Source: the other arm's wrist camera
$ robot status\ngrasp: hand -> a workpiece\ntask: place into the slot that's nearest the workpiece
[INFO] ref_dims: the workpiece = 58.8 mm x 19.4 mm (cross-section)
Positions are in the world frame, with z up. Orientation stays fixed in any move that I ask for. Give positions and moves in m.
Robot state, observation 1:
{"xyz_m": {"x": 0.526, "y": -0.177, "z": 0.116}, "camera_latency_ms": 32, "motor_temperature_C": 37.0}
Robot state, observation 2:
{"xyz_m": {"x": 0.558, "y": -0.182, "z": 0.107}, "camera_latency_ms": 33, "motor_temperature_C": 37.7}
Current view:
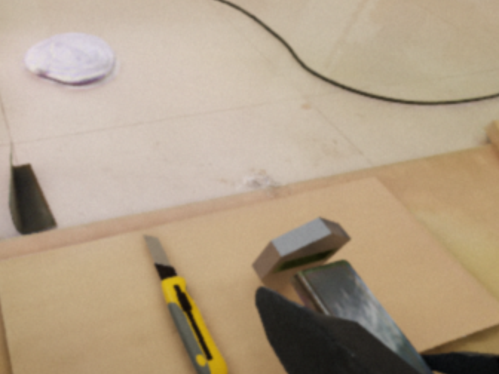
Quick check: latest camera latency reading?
33 ms
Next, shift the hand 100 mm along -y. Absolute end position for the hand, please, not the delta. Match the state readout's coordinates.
{"x": 0.558, "y": -0.282, "z": 0.107}
